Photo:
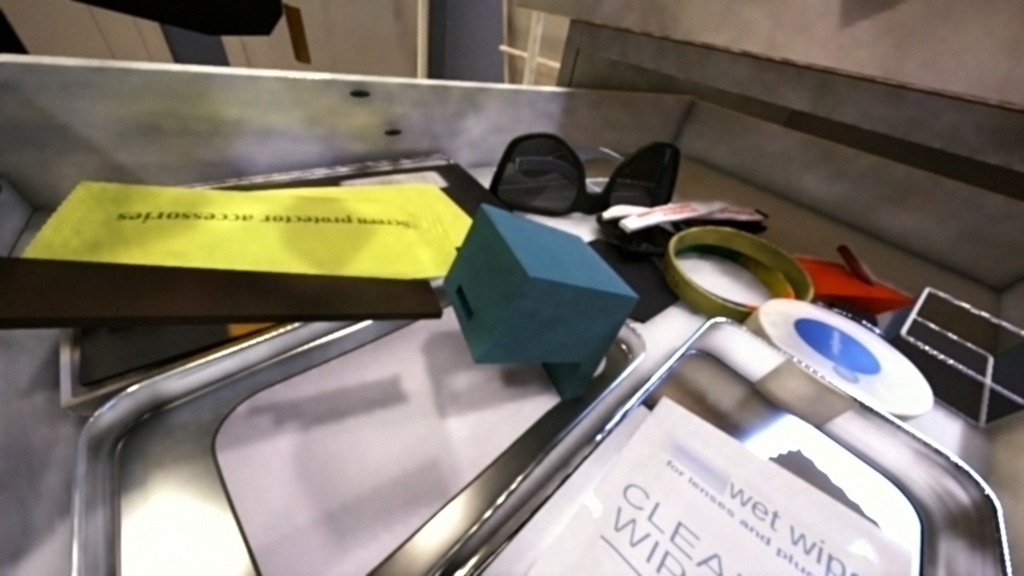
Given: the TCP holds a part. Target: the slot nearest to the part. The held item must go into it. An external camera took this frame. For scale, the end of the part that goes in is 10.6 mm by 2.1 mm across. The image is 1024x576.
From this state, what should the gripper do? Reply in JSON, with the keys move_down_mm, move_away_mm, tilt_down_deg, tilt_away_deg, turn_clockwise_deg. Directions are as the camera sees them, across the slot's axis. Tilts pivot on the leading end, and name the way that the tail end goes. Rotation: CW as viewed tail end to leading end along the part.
{"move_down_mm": 0.1, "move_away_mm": 3.8, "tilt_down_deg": -6, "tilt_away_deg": -2, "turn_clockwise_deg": -2}
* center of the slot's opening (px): (464, 302)
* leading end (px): (435, 299)
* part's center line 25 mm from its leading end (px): (304, 297)
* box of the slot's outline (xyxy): [455, 283, 473, 323]
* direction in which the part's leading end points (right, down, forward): [0.81, 0.03, 0.58]
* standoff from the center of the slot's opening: 9 mm
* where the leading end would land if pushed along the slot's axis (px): (471, 303)
